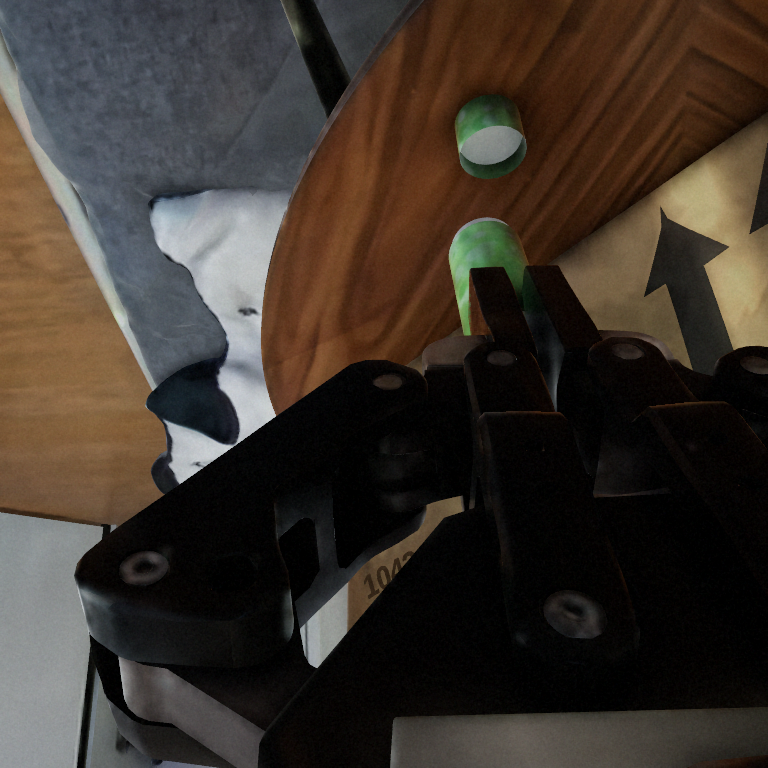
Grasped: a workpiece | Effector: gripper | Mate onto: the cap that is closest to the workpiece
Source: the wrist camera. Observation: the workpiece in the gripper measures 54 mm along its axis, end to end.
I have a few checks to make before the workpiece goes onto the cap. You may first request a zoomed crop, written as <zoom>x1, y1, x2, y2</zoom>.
<zoom>310, 60, 560, 310</zoom>
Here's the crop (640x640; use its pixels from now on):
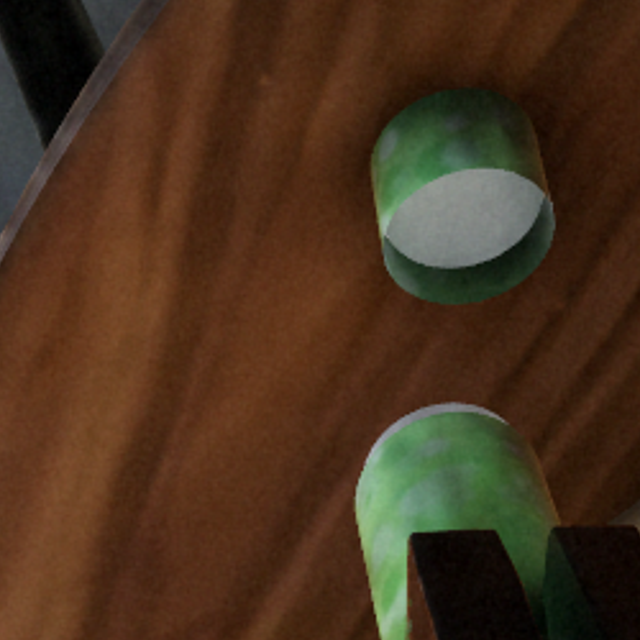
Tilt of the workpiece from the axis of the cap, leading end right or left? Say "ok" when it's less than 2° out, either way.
left
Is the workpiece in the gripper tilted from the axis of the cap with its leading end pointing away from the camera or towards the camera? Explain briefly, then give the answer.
If it were straight, the workpiece would be seen about 48° from end-on
It's seen about 31° from end-on
Its rear end leans 48 - 31 = 17° towards the camera, so its leading end points away from the camera
Answer: away
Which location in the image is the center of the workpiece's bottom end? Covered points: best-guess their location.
(442, 473)
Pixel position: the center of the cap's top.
(463, 208)
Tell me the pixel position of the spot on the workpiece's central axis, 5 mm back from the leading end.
(449, 499)
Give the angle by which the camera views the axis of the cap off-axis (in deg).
42°
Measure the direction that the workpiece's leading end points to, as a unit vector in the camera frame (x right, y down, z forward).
[-0.05, -0.63, 0.78]
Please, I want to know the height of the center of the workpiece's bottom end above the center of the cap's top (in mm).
36.1 mm
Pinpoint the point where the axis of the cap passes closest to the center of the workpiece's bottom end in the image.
(511, 460)
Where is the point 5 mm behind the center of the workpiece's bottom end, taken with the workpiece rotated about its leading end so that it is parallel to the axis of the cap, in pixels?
(448, 512)
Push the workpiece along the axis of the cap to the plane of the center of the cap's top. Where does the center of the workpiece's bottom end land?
(400, 221)
